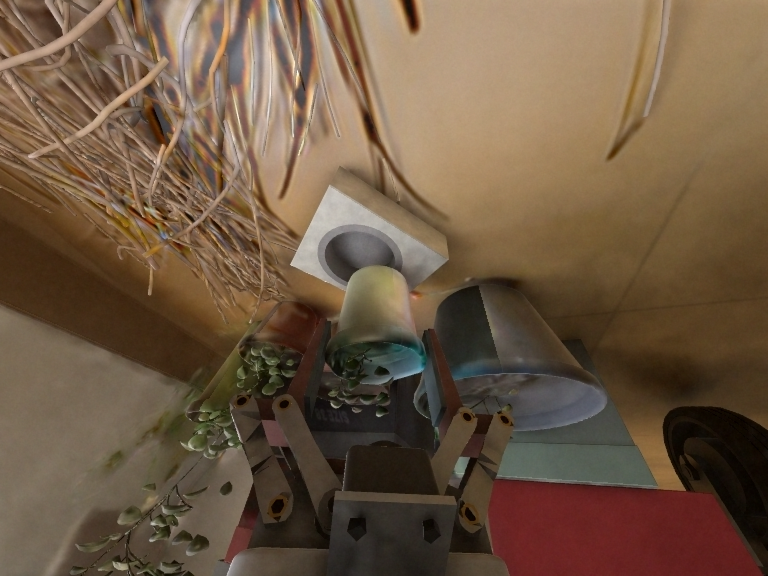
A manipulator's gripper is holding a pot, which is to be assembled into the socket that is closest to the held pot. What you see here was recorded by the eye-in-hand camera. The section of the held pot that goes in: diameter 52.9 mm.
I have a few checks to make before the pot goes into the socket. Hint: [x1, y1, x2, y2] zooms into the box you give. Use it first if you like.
[260, 240, 520, 500]
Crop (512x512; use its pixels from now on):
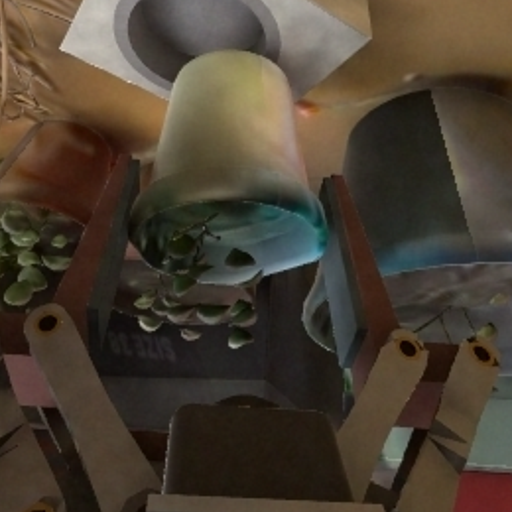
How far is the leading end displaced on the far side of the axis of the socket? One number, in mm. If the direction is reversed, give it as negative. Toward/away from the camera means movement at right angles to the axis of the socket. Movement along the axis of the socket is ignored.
19.4
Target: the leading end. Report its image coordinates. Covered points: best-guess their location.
(232, 88)
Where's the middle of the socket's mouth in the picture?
(196, 41)
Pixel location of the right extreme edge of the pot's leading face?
(286, 95)
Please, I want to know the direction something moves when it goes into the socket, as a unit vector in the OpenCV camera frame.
[0.09, -0.74, 0.67]
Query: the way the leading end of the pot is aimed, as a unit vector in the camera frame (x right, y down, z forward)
[0.00, -0.74, 0.67]
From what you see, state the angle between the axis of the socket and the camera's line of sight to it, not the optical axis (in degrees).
43
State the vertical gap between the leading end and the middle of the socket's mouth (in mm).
3.9
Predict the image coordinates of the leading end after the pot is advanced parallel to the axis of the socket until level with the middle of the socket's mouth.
(232, 82)
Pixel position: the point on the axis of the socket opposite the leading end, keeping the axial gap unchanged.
(195, 48)
